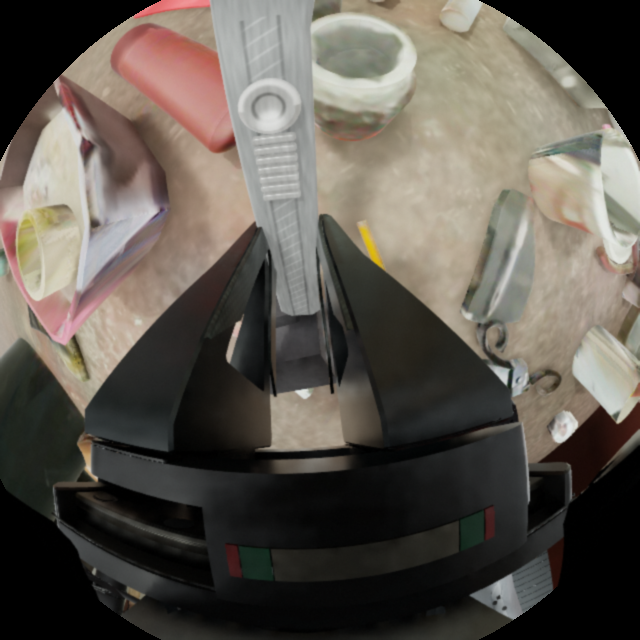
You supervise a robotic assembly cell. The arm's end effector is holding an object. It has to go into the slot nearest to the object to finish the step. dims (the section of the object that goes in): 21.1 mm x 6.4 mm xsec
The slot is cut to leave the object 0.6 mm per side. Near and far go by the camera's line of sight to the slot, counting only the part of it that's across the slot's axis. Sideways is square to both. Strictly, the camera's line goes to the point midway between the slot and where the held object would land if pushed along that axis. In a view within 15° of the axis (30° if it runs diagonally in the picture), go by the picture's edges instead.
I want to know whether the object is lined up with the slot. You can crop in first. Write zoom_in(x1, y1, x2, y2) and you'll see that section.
zoom_in(180, 180, 390, 390)
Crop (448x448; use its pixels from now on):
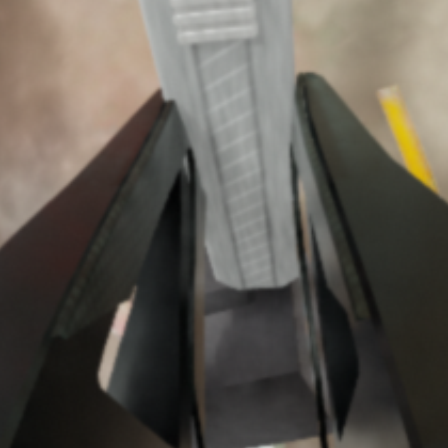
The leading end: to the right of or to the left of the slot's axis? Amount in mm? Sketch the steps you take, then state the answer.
Leading end at [260, 279], slot at [215, 301]
Gap along the axis ≈ 3.3 mm
Pushed straight in, it lands at [264, 286]
Its miss has a component of 49.0 px right
Scale that way ≈ 3.89 px/mm
Offset = 49.0 / 3.89 = 12.6 mm
Answer: Right, 12.6 mm
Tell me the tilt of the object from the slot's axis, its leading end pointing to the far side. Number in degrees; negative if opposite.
14
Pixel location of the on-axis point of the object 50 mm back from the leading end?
[237, 129]
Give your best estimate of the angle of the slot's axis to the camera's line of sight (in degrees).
44°
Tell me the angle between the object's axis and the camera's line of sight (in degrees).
32°
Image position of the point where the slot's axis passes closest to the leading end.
[210, 294]
